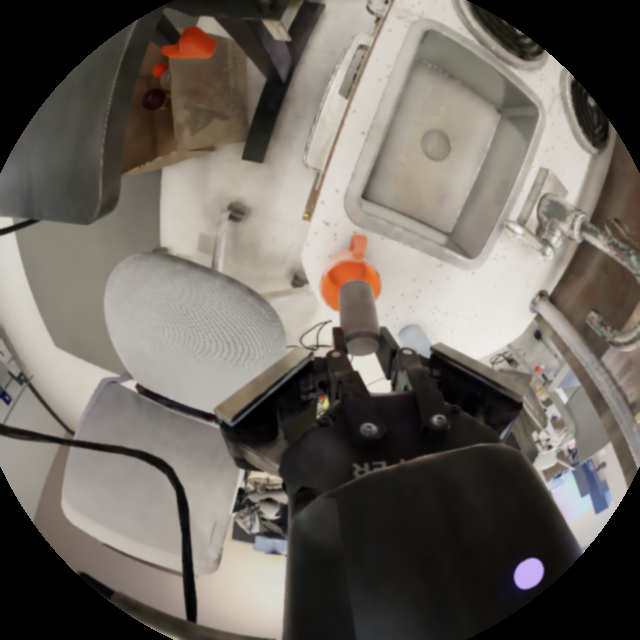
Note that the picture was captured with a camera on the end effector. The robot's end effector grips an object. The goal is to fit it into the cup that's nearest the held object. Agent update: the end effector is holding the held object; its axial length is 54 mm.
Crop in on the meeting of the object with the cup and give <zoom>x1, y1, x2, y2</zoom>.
<zoom>300, 170, 510, 380</zoom>
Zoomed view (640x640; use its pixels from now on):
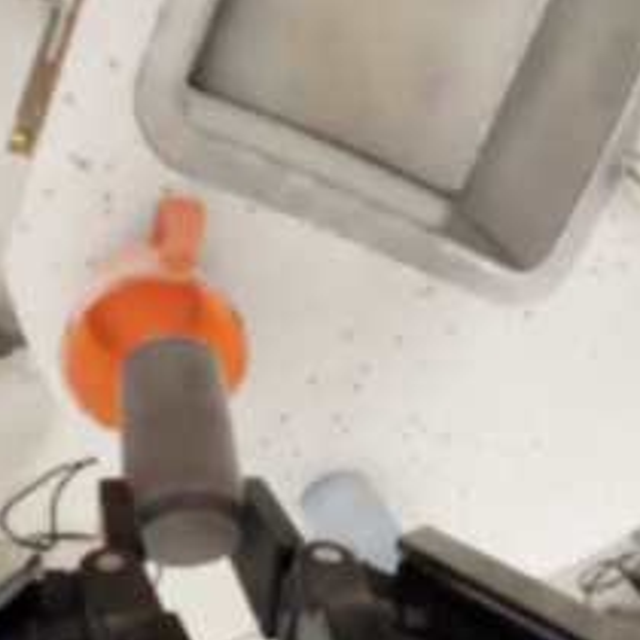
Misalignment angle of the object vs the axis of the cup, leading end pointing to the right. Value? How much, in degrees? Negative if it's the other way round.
4
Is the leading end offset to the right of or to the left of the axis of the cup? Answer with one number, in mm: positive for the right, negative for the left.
3.3
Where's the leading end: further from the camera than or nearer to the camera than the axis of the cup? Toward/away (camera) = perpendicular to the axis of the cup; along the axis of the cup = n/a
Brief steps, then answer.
Leading end at (168, 366), cup at (155, 361)
Gap along the axis ≈ 25.8 mm
Pushed straight in, it lands at (157, 321)
Its miss has a component of 38.0 px nearer to the camera
Scale that way ≈ 2.93 px/mm
Offset = 38.0 / 2.93 = 13.0 mm
Answer: nearer
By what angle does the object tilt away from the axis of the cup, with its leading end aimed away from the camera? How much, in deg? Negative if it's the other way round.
-13
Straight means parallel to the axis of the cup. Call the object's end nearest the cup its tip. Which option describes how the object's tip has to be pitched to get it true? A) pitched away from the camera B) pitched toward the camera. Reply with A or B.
A
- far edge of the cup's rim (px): (171, 431)
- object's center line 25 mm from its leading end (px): (177, 439)
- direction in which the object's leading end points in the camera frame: [0.01, -0.78, 0.62]
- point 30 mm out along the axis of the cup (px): (167, 417)
